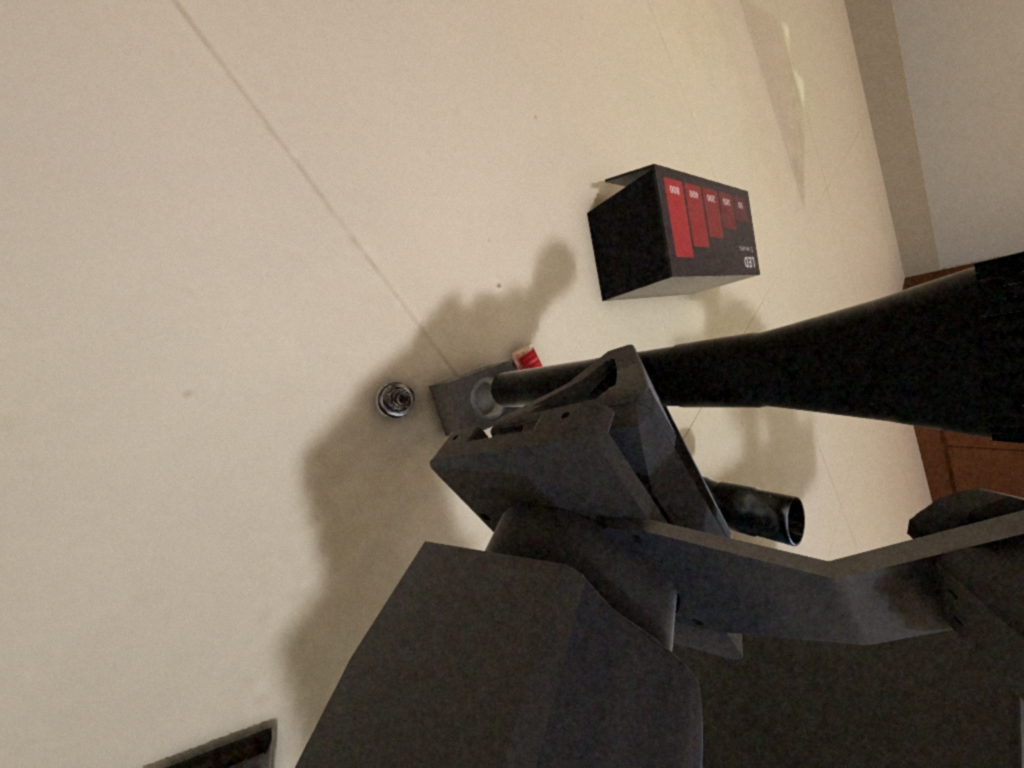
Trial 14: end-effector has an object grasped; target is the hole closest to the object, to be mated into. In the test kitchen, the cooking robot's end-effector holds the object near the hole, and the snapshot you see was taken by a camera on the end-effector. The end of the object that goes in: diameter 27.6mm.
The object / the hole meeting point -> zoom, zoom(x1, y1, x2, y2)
zoom(460, 320, 590, 450)
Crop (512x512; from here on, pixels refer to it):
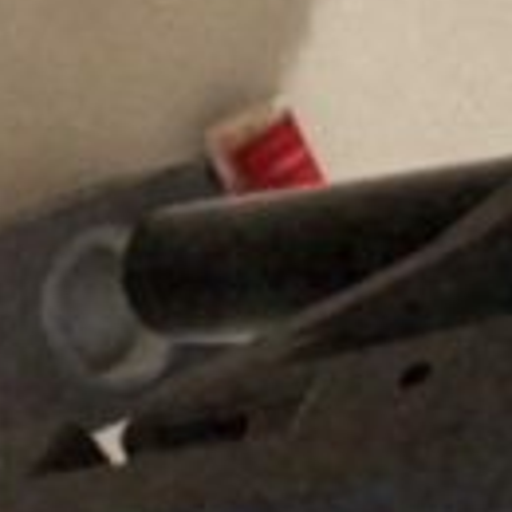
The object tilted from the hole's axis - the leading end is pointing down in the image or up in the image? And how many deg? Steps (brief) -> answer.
Leading end at (177, 273)
50 mm back along its center line: (338, 261)
If it were straight, that would be at (328, 261)
The difference has a component of 0.1 px down in the image
At about 5.77 px/mm, that's 0.1 / 5.77 = 0.0 mm
Its tail end leans asin(0.0 / 50) = 0° that way
Answer: 0°
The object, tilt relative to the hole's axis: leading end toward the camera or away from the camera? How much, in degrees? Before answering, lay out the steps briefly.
If it were straight, the object would be seen about 31° from end-on
It's seen about 34° from end-on
Its tail end leans 34 - 31 = 3° away from the camera, so its leading end points toward the camera
Answer: Toward, 3°
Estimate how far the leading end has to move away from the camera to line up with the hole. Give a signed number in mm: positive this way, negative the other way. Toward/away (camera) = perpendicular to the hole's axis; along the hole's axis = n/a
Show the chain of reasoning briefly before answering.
Leading end at (177, 273), hole at (117, 306)
Gap along the axis ≈ 3.8 mm
Pushed straight in, it lands at (168, 274)
Its miss has a component of 52.8 px away from the camera
Scale that way ≈ 4.23 px/mm
Offset = 52.8 / 4.23 = 12.5 mm
Answer: -12.5
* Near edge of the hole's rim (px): (50, 311)
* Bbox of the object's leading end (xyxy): [120, 207, 231, 340]
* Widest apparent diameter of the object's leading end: 134 px
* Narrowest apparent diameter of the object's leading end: 111 px
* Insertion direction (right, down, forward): [-0.54, 0.06, 0.84]
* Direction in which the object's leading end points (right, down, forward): [-0.58, 0.06, 0.81]
